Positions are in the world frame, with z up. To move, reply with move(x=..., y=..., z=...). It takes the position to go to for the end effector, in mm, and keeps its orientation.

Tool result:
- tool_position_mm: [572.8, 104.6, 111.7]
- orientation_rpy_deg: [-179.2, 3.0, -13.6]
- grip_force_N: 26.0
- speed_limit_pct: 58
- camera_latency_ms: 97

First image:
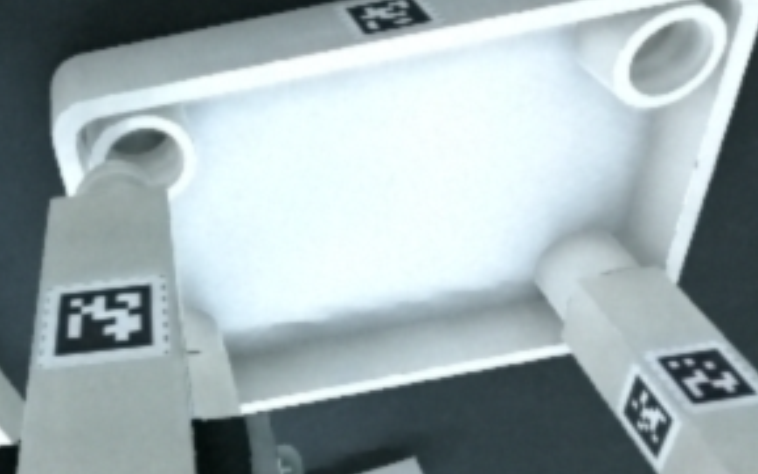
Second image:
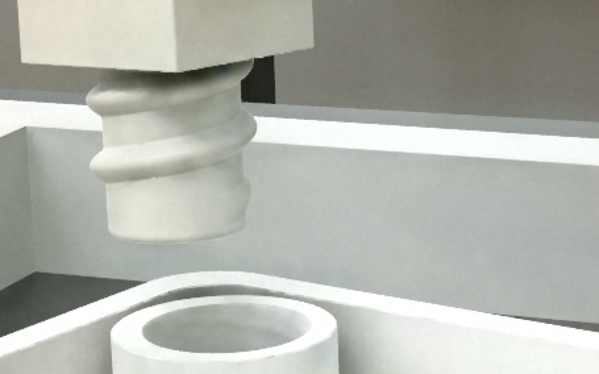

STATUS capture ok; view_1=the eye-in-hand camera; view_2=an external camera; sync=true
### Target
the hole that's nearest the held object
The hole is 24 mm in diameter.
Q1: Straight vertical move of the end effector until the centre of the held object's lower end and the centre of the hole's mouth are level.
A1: move(x=572.8, y=104.6, z=99.1)
